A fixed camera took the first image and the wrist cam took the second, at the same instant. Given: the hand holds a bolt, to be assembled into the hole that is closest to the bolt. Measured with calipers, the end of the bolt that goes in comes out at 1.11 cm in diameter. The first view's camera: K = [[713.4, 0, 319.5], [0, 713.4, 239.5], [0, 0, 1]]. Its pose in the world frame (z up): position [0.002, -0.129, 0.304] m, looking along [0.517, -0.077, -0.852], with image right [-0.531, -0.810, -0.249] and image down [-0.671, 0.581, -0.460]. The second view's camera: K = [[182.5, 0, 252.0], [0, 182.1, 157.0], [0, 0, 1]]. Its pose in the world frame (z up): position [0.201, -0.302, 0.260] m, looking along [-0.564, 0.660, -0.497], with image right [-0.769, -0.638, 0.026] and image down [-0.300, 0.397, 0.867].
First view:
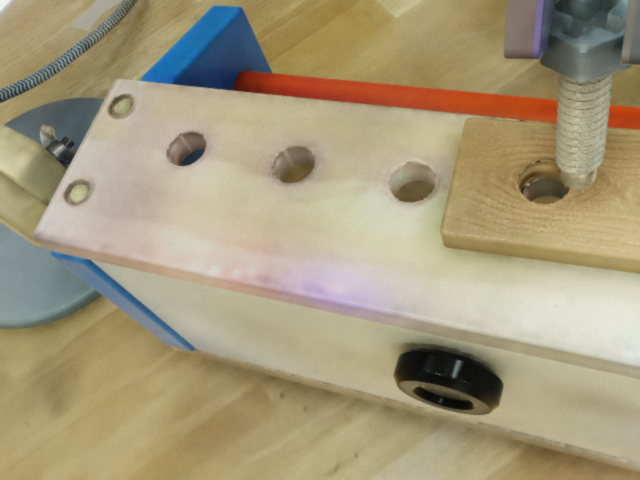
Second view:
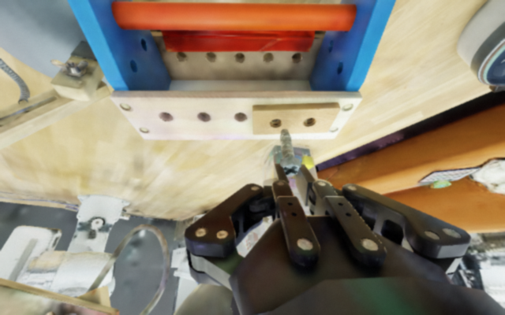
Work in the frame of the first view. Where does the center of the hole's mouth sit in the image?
[544, 181]
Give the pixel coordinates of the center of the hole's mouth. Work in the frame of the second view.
[276, 123]
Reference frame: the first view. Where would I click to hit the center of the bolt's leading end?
[577, 178]
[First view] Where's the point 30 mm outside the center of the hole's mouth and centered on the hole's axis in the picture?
[546, 114]
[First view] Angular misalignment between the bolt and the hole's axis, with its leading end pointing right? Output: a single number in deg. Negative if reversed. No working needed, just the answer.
1
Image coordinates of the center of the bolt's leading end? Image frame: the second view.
[284, 131]
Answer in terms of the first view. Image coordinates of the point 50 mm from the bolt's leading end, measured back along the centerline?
[589, 18]
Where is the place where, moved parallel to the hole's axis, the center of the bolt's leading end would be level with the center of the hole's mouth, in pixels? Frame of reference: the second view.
[283, 125]
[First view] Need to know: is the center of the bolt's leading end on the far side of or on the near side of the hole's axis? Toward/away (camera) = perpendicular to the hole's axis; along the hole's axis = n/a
Near side
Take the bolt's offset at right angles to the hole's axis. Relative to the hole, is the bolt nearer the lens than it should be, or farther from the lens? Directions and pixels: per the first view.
Nearer
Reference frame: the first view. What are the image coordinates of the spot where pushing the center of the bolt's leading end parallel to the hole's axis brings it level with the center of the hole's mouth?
[576, 194]
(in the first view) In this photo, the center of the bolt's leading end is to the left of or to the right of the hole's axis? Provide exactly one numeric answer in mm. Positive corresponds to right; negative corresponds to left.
8.4
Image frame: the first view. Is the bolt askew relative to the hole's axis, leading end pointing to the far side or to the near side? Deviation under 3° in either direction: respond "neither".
Near side
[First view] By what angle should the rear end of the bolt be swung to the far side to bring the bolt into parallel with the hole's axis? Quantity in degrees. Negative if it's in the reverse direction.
-8
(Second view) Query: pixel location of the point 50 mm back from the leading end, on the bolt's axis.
[290, 169]
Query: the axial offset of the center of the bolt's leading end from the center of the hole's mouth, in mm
8.3 mm
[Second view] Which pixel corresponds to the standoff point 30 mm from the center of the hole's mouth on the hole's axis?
[278, 146]
